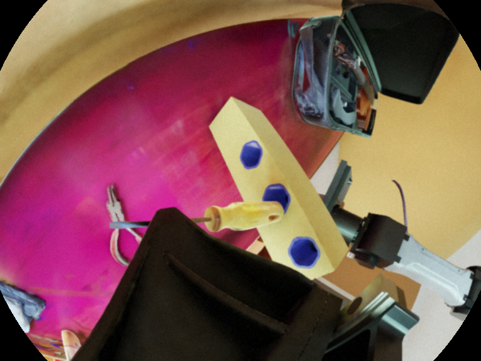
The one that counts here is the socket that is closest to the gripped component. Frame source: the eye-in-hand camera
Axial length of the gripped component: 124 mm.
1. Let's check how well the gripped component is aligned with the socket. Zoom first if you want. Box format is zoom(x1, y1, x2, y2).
zoom(210, 160, 330, 280)
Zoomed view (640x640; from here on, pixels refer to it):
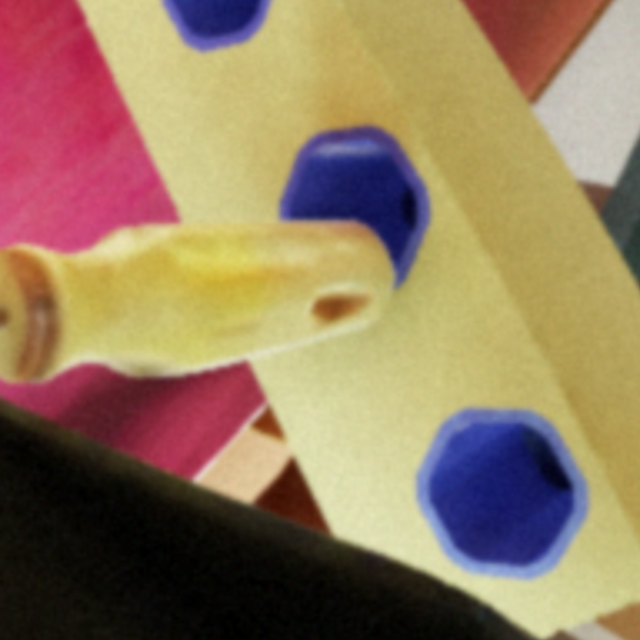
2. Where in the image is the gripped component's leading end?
(352, 273)
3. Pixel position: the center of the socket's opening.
(350, 212)
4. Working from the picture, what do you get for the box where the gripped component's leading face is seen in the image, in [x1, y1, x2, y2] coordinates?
[310, 221, 397, 325]
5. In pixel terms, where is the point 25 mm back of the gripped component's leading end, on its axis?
(250, 288)
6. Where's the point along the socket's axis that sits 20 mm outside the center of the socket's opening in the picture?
(278, 219)
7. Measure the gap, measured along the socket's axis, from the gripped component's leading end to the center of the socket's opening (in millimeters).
5.0
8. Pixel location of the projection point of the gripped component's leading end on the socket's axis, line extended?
(334, 214)
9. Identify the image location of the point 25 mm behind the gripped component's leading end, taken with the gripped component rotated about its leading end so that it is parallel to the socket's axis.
(255, 291)
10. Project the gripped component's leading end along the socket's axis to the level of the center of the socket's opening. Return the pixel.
(369, 270)
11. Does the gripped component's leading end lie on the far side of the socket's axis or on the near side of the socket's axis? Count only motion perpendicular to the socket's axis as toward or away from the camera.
near side
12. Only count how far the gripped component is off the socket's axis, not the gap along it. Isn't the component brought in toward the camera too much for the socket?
Yes
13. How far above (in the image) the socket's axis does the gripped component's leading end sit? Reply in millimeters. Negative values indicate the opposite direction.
-9.9
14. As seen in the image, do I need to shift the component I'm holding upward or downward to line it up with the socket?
upward
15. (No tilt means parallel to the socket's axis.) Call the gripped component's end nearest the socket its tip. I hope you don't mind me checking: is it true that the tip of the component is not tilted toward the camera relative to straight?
No
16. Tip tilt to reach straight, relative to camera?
2.1° away from the camera.
